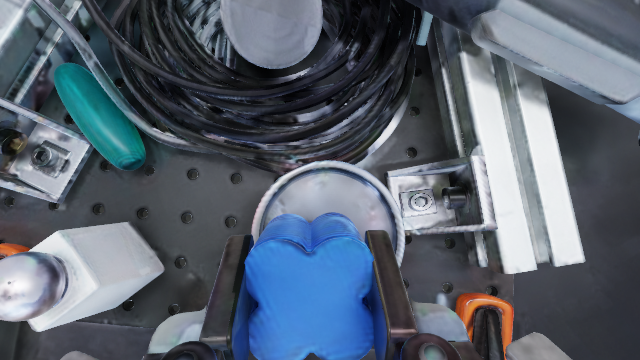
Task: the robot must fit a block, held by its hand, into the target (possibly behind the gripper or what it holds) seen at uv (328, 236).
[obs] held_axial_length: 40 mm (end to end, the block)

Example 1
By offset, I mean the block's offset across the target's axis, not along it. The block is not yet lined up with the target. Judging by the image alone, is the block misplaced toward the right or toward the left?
Toward the left
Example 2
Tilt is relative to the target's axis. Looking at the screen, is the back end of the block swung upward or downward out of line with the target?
downward
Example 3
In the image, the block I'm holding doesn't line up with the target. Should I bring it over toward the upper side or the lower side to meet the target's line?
upper
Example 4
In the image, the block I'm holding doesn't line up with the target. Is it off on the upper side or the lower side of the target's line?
lower
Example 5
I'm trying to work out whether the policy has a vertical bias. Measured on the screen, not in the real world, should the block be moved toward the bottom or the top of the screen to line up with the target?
Top
